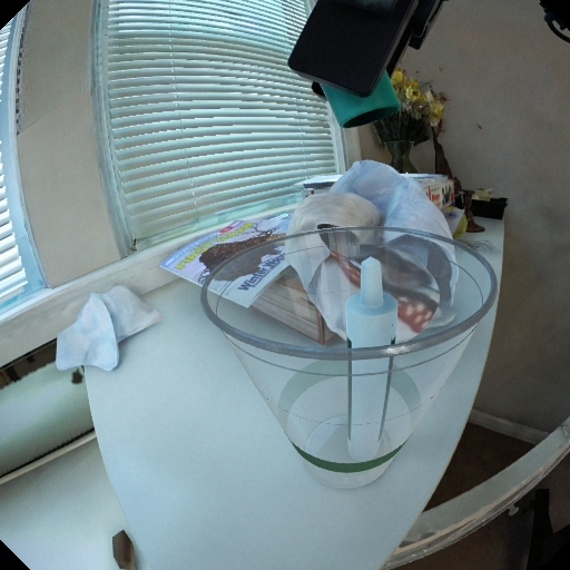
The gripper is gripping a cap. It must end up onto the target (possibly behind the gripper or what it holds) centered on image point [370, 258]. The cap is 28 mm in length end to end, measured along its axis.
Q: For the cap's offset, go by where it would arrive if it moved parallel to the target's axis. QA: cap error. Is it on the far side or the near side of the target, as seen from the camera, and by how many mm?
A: Near side, 2.0 mm
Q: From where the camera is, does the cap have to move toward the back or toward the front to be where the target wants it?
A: back
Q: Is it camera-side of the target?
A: Yes.
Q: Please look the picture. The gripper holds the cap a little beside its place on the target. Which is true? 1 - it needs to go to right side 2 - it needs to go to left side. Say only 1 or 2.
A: 2
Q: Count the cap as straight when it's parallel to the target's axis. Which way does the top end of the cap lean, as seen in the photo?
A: Left
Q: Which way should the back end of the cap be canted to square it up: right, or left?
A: It should be canted right.
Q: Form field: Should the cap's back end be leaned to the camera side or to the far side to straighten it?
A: The back end should be leaned 4° to the camera side.
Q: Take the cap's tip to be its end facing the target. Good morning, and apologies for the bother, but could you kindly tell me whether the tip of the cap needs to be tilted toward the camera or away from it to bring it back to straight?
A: Away
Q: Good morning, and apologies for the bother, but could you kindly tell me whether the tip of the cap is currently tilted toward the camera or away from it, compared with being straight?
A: Toward
